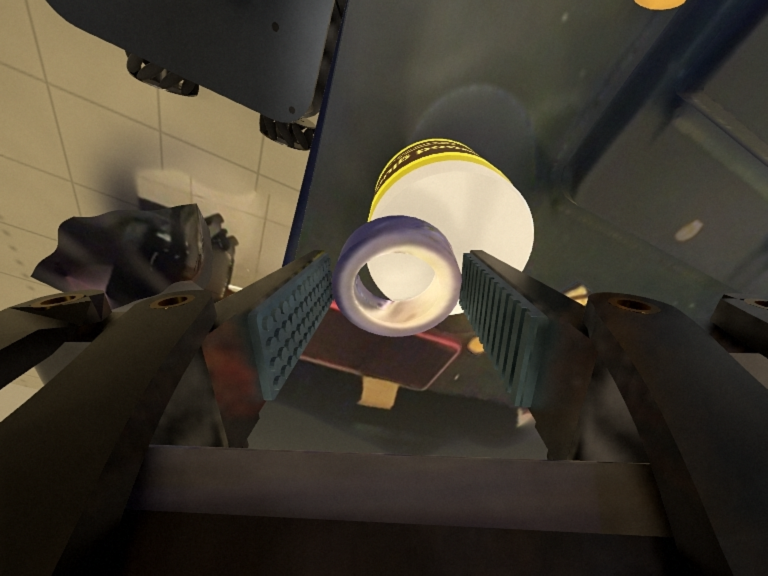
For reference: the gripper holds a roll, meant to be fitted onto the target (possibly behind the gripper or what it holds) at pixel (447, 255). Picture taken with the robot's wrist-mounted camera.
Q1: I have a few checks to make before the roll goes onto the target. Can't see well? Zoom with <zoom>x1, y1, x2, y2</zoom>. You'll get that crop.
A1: <zoom>100, 50, 570, 520</zoom>
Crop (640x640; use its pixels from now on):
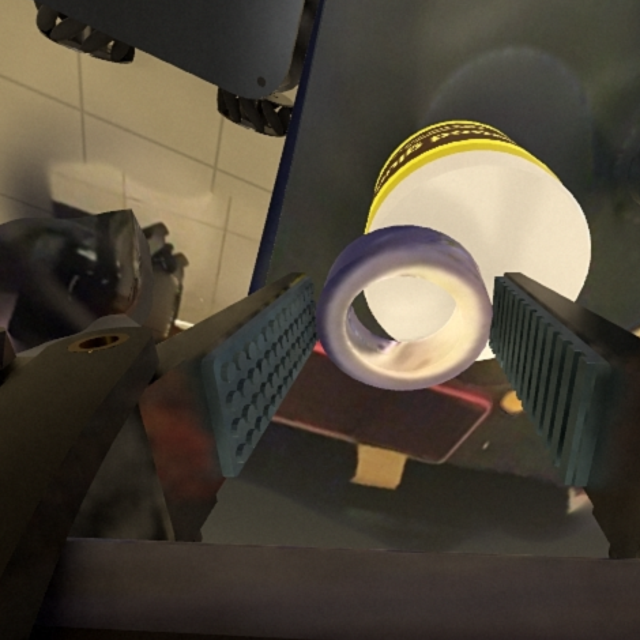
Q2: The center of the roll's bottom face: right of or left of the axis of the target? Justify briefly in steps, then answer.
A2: Leading end at (403, 300), target at (472, 280)
Gap along the axis ≈ 2.0 mm
Pushed straight on, it lands at (403, 297)
Its miss has a component of 71.0 px left
Scale that way ≈ 2.94 px/mm
Offset = 71.0 / 2.94 = 24.1 mm
Answer: left
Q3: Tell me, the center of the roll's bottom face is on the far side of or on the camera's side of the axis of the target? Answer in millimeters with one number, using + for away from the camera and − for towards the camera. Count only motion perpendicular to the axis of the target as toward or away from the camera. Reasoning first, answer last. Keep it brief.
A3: Leading end at (403, 300), target at (472, 280)
Gap along the axis ≈ 2.0 mm
Pushed straight on, it lands at (403, 297)
Its miss has a component of 6.4 px away from the camera
Scale that way ≈ 2.51 px/mm
Offset = 6.4 / 2.51 = 2.5 mm
Answer: +2.5
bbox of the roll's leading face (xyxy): [325, 224, 482, 359]
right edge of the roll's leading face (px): (483, 287)
